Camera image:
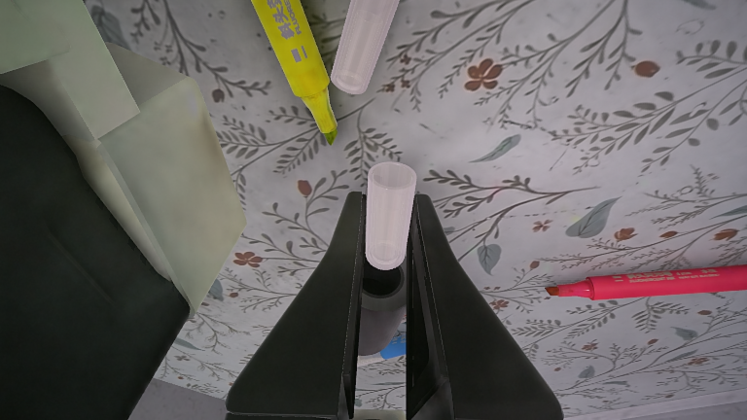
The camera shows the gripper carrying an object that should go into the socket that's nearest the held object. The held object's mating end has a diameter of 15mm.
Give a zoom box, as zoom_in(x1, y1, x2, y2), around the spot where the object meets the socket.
zoom_in(310, 150, 510, 350)
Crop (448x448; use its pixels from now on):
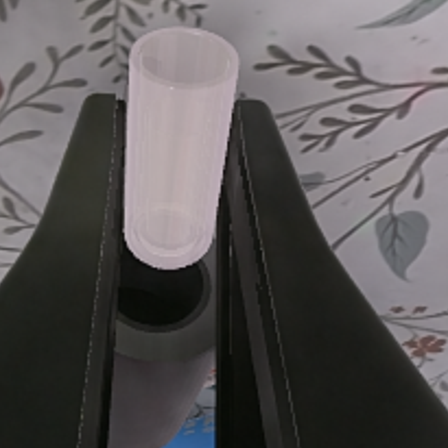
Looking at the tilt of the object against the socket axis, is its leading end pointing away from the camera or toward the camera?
toward
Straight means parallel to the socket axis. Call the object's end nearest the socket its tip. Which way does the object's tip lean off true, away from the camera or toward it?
Toward
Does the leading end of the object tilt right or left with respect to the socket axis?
right
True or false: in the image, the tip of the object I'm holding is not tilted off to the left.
True
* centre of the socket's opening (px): (151,278)
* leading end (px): (167,236)
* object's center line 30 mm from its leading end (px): (181,93)
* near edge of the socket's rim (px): (136,321)
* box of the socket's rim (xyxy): [100, 235, 203, 325]
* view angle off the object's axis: 43°
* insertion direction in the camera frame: [-0.19, 0.68, 0.71]
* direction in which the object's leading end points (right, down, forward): [-0.04, 0.76, 0.65]
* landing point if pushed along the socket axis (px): (152,277)
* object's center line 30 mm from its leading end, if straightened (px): (212,110)
